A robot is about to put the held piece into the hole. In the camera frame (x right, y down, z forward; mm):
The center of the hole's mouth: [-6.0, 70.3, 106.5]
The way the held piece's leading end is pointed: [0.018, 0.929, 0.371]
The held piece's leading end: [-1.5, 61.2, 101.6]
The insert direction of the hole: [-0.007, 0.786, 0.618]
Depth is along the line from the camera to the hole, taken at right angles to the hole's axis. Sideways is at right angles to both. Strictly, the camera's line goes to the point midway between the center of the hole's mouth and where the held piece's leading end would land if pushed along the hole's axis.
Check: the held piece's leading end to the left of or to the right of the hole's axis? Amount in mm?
4.5 mm right

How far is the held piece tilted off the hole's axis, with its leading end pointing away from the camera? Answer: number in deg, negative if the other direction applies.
-16.4

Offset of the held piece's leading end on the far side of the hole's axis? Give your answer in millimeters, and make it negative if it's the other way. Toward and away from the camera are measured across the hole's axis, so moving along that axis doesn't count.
1.4
